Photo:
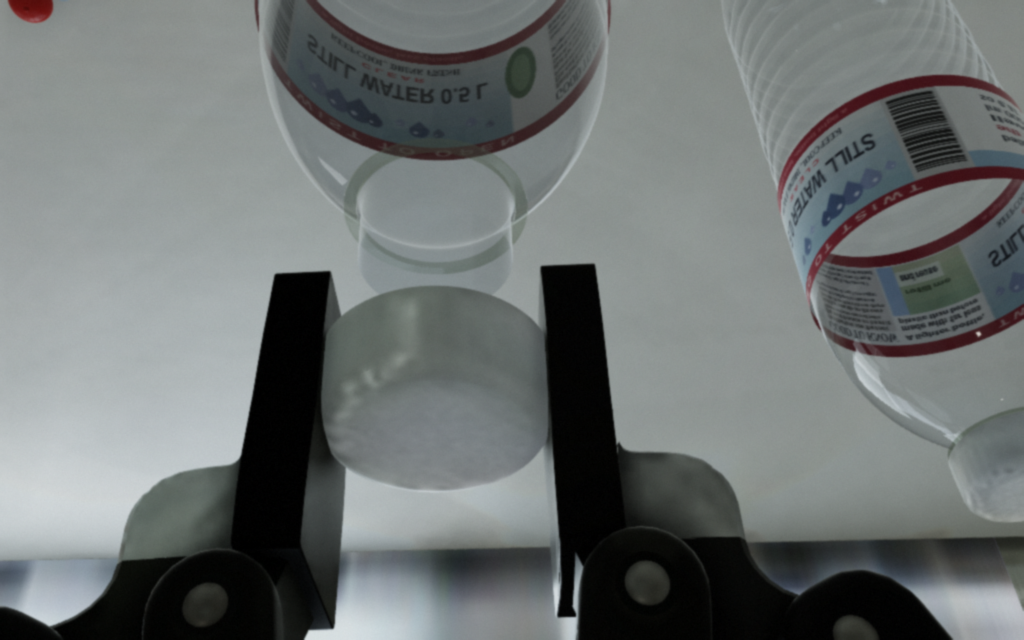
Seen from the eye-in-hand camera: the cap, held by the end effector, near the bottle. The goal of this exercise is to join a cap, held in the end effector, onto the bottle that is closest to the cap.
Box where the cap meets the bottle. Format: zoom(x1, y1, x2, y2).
zoom(190, 40, 610, 460)
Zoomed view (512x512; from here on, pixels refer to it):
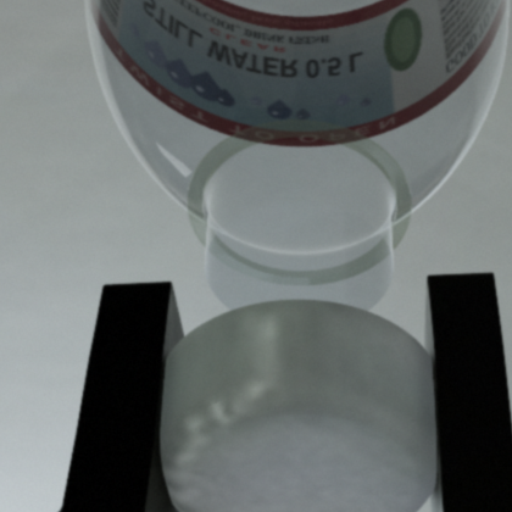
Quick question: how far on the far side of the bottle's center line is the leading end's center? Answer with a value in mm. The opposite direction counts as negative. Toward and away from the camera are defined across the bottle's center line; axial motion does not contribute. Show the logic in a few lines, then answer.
Leading end at [300, 389], bottle at [299, 270]
Gap along the axis ≈ 22.5 mm
Pushed straight on, it lands at [302, 233]
Its miss has a component of 36.9 px to the near side
Scale that way ≈ 5.96 px/mm
Offset = 36.9 / 5.96 = 6.2 mm
So: -6.2
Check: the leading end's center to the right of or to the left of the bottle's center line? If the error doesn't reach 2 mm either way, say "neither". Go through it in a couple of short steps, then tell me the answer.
Leading end at [300, 389], bottle at [299, 270]
Gap along the axis ≈ 22.5 mm
Pushed straight on, it lands at [302, 233]
Its miss has a component of 2.1 px right
Scale that way ≈ 8.6 px/mm
Offset = 2.1 / 8.6 = 0.2 mm
So: neither
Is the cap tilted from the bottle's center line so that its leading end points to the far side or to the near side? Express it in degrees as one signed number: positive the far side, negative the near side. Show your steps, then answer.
If it were straight, the cap would be seen about 53° from end-on
It's seen about 52° from end-on
Its rear end leans 53 - 52 = 1° to the near side, so its leading end points to the far side
So: 1
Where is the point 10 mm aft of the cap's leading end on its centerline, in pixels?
[299, 470]
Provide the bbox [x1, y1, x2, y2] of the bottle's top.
[205, 201, 394, 330]
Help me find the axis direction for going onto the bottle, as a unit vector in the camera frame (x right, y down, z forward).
[-0.04, -0.77, 0.64]
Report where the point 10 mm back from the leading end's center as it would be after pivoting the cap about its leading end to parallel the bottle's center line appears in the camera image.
[299, 471]
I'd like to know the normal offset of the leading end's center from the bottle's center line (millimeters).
6.2 mm
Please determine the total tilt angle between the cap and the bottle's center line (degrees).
1°
